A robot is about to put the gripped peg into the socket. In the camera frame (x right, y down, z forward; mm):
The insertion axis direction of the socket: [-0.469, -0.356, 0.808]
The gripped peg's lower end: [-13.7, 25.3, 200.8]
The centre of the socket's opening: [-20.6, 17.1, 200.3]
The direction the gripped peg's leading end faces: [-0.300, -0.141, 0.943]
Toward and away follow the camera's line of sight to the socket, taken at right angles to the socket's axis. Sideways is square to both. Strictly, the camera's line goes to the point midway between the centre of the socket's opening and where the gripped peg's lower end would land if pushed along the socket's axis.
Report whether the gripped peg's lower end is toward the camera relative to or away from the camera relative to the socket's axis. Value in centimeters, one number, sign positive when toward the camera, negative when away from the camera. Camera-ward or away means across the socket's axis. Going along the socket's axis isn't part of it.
-0.91

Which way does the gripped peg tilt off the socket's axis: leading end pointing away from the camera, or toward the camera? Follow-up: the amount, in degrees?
Away, 18°

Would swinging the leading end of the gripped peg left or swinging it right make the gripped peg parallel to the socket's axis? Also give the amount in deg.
0°
